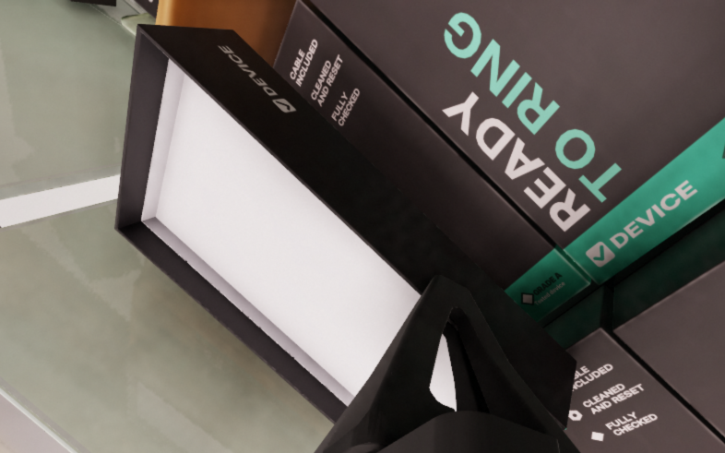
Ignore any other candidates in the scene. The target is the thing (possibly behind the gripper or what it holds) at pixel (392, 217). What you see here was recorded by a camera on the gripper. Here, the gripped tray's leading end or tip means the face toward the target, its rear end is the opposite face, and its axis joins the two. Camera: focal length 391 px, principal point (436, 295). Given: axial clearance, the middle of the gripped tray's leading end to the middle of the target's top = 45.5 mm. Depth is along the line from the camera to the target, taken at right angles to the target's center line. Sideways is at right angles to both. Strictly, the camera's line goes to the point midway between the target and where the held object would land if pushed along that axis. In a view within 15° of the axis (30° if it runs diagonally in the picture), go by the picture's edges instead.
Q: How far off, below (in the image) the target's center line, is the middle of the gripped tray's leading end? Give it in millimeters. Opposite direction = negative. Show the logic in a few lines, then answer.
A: Leading end at (357, 273), target at (392, 217)
Gap along the axis ≈ 45.5 mm
Pushed straight on, it lands at (400, 240)
Its miss has a component of 23.3 px down in the image
Scale that way ≈ 1.79 px/mm
Offset = 23.3 / 1.79 = 13.0 mm
=> 13.0
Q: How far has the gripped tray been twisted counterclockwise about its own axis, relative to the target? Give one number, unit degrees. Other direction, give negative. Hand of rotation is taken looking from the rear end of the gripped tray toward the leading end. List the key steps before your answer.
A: Across its leading end, its midline runs from (205, 130) to (499, 405)
Matched to the target, that would run from (204, 133) to (501, 403)
So it's rolled about 1° clockwise
=> -1
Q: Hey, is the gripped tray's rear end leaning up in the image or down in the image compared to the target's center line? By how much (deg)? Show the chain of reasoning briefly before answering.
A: Leading end at (357, 273)
30 mm back along its center line: (319, 304)
If it were straight, that would be at (319, 302)
The difference has a component of 1.7 px down in the image
At about 2.39 px/mm, that's 1.7 / 2.39 = 0.7 mm
Its rear end leans asin(0.7 / 30) = 1° that way, so its leading end points up in the image
=> 1° down
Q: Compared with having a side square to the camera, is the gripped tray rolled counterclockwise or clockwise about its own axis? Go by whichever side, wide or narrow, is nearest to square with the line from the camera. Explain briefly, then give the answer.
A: Across its leading end, its midline runs from (205, 130) to (499, 405)
Square to the camera, that would run from (214, 105) to (478, 414)
So it's rolled about 9° counterclockwise
=> Counterclockwise
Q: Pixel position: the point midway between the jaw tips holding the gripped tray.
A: (449, 289)
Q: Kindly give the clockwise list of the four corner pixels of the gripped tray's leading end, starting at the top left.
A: (233, 28), (578, 361), (441, 436), (185, 204)
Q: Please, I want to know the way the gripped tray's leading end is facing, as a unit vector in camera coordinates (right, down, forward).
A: [0.38, -0.49, 0.79]
